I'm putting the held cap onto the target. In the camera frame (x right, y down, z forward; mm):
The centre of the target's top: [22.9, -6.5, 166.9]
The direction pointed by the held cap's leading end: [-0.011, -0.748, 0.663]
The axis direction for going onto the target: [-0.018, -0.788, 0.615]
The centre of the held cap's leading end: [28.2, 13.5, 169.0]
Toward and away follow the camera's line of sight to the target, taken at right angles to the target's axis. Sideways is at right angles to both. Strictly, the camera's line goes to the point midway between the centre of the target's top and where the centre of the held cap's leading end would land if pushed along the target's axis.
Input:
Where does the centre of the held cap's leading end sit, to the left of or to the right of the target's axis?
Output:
Right

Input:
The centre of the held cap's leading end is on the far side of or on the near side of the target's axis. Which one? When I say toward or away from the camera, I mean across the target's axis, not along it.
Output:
Far side

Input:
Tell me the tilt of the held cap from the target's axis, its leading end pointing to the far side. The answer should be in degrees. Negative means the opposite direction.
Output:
4
